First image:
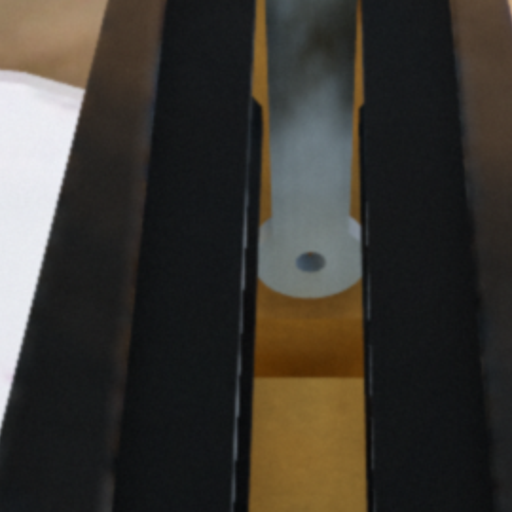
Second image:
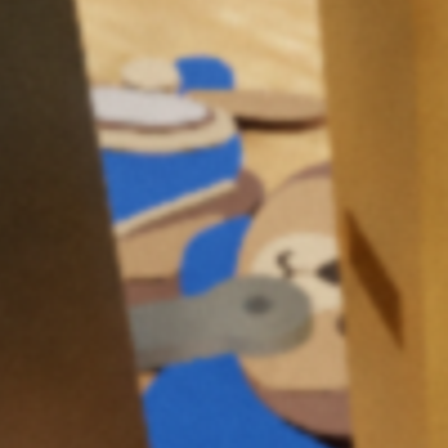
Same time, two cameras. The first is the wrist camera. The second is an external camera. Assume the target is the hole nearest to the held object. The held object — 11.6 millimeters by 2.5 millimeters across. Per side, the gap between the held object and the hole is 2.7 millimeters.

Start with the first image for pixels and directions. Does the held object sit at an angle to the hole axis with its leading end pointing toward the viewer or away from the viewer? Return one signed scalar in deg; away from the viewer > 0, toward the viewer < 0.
1

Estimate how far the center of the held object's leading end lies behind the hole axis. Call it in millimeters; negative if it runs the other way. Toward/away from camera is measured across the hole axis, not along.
2
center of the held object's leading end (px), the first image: (310, 288)
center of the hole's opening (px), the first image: (307, 347)
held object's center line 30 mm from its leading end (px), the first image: (310, 81)
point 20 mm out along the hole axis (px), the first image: (307, 220)
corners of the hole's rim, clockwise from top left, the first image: (228, 318), (385, 319), (388, 378), (225, 377)
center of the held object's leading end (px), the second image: (310, 305)
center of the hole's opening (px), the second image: (374, 278)
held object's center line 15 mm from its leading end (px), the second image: (172, 331)
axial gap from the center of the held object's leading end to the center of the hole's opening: 7 mm
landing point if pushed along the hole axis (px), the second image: (374, 292)
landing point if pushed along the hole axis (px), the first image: (310, 333)
